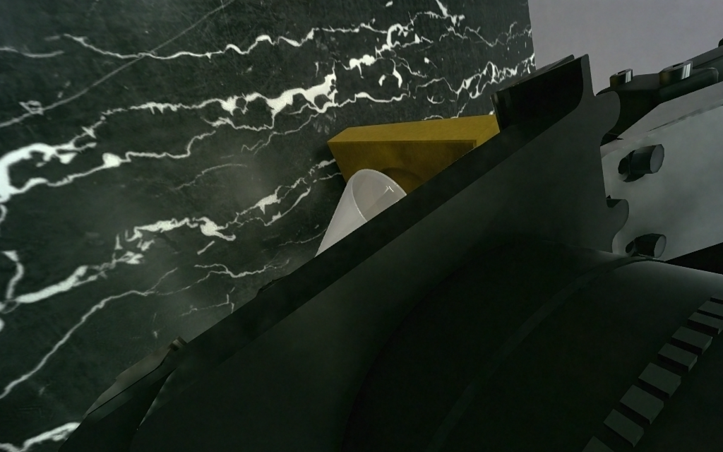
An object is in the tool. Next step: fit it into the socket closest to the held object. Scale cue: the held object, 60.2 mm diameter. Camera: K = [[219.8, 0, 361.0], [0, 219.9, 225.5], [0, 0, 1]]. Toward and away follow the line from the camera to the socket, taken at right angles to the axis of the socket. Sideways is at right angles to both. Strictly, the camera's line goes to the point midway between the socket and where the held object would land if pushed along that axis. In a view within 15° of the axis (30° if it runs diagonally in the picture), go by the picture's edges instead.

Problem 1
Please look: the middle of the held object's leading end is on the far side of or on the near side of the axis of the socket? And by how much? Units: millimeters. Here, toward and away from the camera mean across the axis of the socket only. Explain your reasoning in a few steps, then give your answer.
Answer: Leading end at (382, 209), socket at (408, 210)
Gap along the axis ≈ 5.0 mm
Pushed straight in, it lands at (387, 204)
Its miss has a component of 11.2 px to the far side
Scale that way ≈ 0.81 px/mm
Offset = 11.2 / 0.81 = 13.8 mm
=> Far side, 13.8 mm
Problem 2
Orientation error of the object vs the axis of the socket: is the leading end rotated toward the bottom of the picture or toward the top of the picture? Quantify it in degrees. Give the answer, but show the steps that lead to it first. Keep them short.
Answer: Leading end at (382, 209)
10 mm back along its center line: (372, 217)
If it were straight, that would be at (372, 218)
The difference has a component of 0.6 px toward the top of the picture
At about 1.51 px/mm, that's 0.6 / 1.51 = 0.4 mm
Its rear end leans asin(0.4 / 10) = 2° that way, so its leading end points toward the bottom of the picture
=> Down, 2°
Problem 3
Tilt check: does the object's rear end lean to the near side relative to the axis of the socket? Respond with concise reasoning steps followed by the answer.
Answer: Leading end at (382, 209)
10 mm back along its center line: (372, 217)
If it were straight, that would be at (372, 218)
The difference has a component of 0.4 px to the near side
At about 0.65 px/mm, that's 0.4 / 0.65 = 0.6 mm
Its rear end leans asin(0.6 / 10) = 3° that way, so its leading end points to the far side
=> Yes
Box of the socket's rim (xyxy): [372, 167, 454, 247]
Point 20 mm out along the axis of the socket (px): (388, 230)
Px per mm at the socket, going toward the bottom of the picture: 1.6
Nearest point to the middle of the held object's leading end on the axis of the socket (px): (403, 215)
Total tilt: 4°
